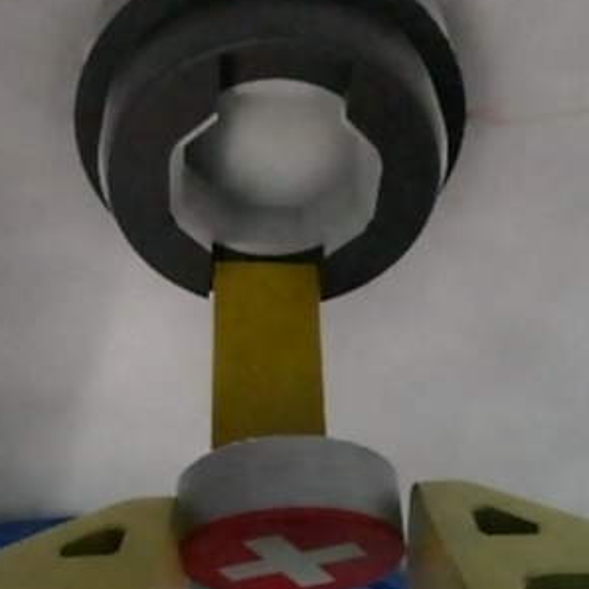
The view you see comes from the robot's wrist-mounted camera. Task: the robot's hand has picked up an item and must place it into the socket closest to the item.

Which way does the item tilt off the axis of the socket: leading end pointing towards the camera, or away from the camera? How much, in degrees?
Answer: towards, 13 deg
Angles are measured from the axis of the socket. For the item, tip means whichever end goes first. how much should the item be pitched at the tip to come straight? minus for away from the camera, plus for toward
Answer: -13°
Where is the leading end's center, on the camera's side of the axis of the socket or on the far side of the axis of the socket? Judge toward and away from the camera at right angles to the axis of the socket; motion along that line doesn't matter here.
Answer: far side
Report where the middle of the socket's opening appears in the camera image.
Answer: (275, 177)
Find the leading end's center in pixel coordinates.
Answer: (287, 483)
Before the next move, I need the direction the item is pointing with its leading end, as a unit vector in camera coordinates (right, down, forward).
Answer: [-0.04, -0.80, 0.59]
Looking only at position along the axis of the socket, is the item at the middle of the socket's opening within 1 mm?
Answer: no
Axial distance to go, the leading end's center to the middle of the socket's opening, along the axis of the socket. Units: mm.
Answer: 39 mm
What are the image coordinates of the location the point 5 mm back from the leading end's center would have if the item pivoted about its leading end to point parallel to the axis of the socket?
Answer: (289, 525)
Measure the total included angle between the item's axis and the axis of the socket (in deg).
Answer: 13 deg
